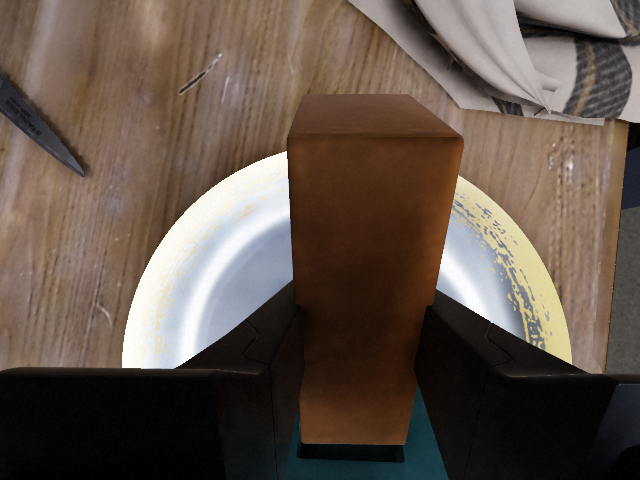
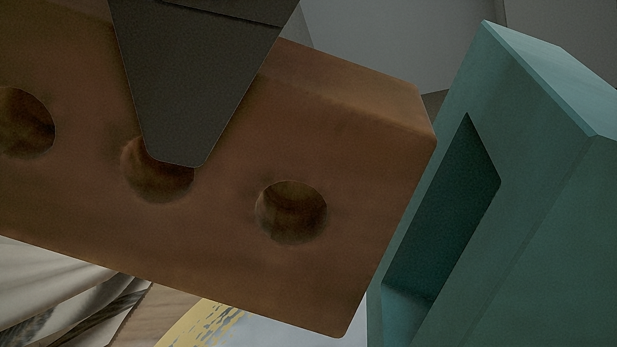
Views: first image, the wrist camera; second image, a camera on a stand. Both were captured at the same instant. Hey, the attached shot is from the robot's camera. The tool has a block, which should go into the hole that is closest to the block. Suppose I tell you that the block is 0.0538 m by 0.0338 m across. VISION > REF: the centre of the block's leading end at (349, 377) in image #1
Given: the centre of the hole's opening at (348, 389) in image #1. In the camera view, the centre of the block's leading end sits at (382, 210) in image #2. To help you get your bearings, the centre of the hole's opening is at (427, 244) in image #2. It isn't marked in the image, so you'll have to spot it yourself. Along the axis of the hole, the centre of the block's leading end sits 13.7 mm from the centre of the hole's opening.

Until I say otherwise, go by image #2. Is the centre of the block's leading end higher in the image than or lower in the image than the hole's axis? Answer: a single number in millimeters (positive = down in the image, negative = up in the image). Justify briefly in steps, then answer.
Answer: Leading end at (382, 210), hole at (427, 244)
Gap along the axis ≈ 13.7 mm
Pushed straight in, it lands at (436, 228)
Its miss has a component of 18.4 px up in the image
Scale that way ≈ 4.17 px/mm
Offset = 18.4 / 4.17 = 4.4 mm
Answer: -4.4
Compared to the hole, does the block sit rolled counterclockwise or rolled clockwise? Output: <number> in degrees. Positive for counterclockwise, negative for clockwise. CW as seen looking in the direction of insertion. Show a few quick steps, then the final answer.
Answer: Across its leading end, its midline runs from (343, 295) to (429, 109)
Matched to the hole, that would run from (343, 293) to (430, 110)
So it's rolled about 1° counterclockwise
Answer: 1
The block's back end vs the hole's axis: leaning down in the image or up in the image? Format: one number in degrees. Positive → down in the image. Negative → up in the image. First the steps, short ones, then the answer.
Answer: Leading end at (382, 210)
50 mm back along its center line: (177, 142)
If it were straight, that would be at (177, 143)
The difference has a component of 0.6 px up in the image
At about 4.38 px/mm, that's 0.6 / 4.38 = 0.1 mm
Its back end leans asin(0.1 / 50) = 0° that way
Answer: 0
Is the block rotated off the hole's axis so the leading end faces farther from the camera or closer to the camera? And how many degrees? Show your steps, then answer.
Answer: If it were straight, the block would be seen about 77° from end-on
It's seen about 77° from end-on
Its back end leans 77 - 77 = 0°
Answer: 0 degrees
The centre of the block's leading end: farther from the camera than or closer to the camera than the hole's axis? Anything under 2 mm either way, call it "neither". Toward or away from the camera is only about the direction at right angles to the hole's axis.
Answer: closer
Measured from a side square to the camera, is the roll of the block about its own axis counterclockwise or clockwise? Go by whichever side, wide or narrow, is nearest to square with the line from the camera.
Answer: clockwise
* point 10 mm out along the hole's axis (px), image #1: (349, 373)
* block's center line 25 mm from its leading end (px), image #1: (351, 330)
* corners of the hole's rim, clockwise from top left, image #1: (307, 337), (385, 340), (405, 462), (296, 458)
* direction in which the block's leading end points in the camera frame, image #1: [0.00, 0.86, 0.50]
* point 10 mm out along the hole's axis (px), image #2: (388, 232)
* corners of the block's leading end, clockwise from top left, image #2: (420, 85), (441, 139), (342, 342), (343, 257)
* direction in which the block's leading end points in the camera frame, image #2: [0.95, 0.32, 0.08]
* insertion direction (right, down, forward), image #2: [0.95, 0.31, 0.07]
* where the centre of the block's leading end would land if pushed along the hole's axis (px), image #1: (347, 400)
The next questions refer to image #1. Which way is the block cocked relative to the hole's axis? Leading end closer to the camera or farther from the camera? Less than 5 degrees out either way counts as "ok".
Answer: ok
